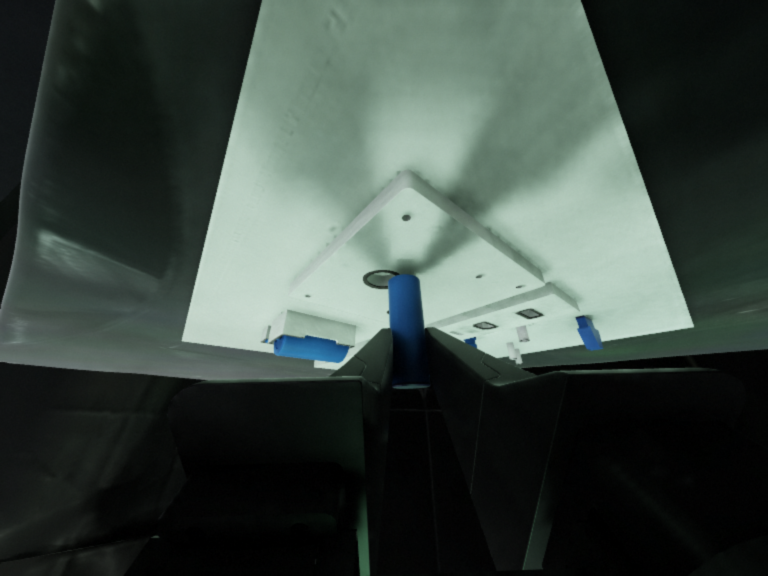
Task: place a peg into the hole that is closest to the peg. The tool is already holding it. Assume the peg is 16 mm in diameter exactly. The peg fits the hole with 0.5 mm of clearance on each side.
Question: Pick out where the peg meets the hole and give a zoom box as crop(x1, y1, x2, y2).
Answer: crop(300, 230, 500, 430)
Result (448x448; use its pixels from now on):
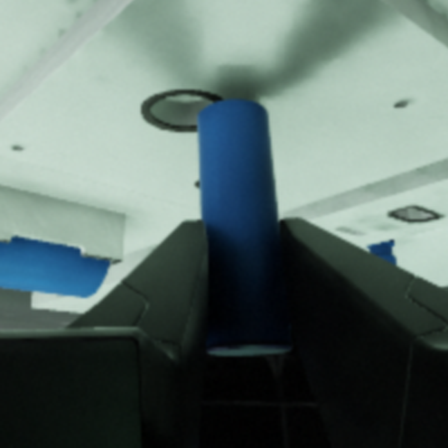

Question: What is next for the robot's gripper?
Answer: Shift the peg 11 mm left and 10 mm away from the camera. Then slide it straight in.

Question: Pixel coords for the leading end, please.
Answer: [232, 115]

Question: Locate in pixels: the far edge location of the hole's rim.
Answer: [186, 128]

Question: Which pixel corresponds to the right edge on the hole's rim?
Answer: [220, 112]

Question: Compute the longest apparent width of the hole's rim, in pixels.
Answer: 70 px

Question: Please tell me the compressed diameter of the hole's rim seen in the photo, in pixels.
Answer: 33 px

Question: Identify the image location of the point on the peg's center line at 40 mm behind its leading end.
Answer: [245, 299]

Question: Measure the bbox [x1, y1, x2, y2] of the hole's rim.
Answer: [150, 95, 219, 128]

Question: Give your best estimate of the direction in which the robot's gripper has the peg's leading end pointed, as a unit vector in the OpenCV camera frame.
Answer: [-0.02, -0.89, 0.45]

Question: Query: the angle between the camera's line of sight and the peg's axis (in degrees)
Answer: 62°

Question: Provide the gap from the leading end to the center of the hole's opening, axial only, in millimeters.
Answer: 6 mm

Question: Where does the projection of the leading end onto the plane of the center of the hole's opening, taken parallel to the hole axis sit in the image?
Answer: [231, 91]

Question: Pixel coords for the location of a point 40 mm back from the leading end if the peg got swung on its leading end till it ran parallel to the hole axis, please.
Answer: [239, 299]

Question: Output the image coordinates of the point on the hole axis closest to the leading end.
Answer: [185, 135]
